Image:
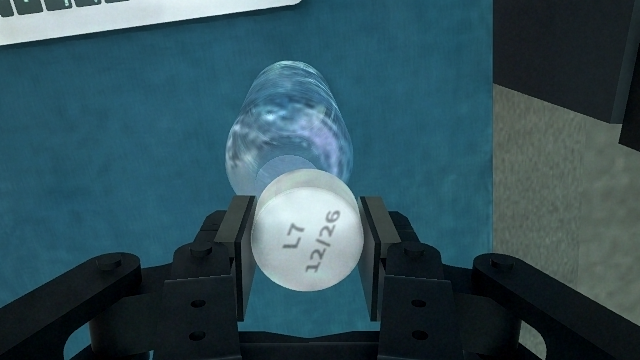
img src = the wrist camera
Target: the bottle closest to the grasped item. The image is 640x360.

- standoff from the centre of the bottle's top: 35.5 mm
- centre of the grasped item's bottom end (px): (307, 218)
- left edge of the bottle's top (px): (254, 190)

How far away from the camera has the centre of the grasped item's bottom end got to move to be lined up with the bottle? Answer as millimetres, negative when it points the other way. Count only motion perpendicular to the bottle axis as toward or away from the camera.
2.5

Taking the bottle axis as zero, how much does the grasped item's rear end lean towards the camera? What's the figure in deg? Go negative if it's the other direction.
1

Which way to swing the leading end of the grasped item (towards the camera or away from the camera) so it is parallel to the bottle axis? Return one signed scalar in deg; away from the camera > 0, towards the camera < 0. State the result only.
-1
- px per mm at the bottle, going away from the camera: 2.5
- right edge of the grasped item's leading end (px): (359, 215)
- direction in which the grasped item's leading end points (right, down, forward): [-0.04, -0.30, 0.95]
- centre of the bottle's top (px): (289, 188)
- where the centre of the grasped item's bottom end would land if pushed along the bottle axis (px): (303, 181)

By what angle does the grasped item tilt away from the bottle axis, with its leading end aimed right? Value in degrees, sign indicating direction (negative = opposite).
1
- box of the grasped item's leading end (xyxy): [255, 168, 358, 264]
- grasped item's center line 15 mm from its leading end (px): (307, 237)
